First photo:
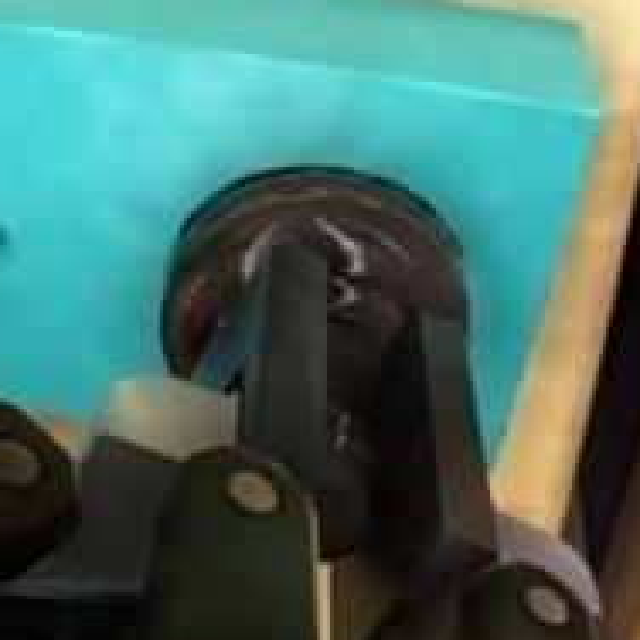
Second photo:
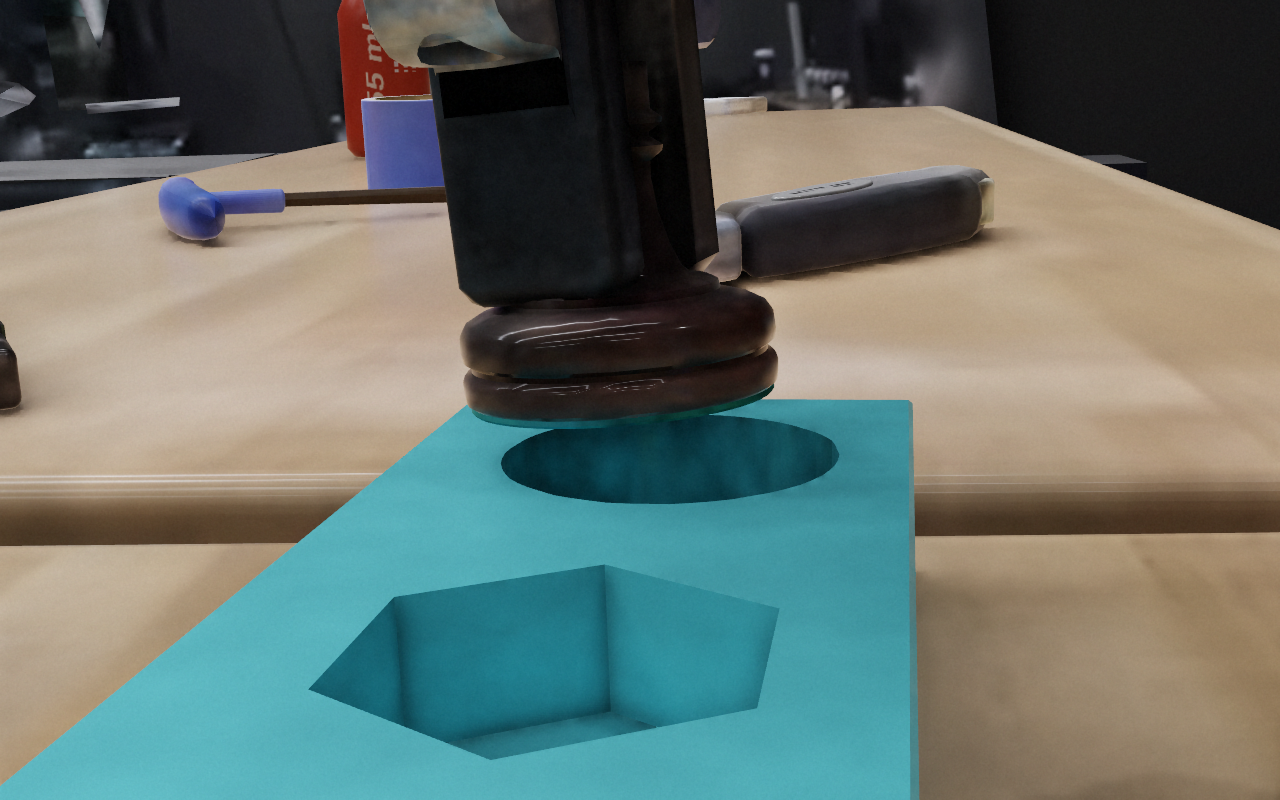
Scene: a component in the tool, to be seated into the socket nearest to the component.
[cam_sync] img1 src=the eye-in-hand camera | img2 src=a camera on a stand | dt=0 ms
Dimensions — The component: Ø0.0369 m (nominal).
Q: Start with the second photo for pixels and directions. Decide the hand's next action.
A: Swing the component's tail end 3° to the right and 3° toward the viewer, pivoting on its leading end. Move the component 5.1 mm to the right. Then push it straight in.
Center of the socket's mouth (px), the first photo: (316, 296)
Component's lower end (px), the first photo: (316, 297)
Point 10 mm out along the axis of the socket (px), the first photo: (311, 347)
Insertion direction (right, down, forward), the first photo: [0.02, -0.58, 0.81]
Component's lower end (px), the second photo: (623, 398)
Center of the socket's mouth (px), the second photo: (668, 454)
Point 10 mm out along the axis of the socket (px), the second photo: (666, 371)
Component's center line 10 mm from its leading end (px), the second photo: (615, 314)
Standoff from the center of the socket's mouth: 6.8 mm
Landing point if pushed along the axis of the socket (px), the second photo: (625, 454)
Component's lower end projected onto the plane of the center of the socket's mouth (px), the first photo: (319, 264)
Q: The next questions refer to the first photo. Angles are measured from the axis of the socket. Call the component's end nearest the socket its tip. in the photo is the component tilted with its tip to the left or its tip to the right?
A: left
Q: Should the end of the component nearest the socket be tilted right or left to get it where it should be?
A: right
